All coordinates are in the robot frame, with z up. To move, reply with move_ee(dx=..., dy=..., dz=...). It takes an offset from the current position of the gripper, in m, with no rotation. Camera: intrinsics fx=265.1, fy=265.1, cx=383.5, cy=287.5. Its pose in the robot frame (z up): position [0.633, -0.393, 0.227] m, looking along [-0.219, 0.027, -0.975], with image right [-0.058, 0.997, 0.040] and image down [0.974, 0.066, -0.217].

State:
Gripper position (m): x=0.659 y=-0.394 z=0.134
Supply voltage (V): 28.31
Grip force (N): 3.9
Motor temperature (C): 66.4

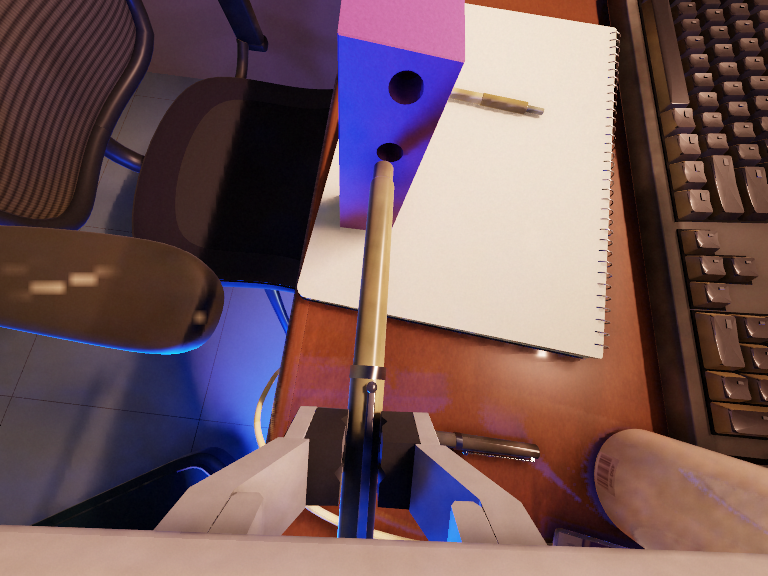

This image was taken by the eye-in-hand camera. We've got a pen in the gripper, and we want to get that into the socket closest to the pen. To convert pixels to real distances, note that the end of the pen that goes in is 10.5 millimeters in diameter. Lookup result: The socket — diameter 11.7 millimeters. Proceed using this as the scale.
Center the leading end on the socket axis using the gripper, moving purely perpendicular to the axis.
move_ee(dx=0.000, dy=0.002, dz=0.004)
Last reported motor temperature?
66.4 C
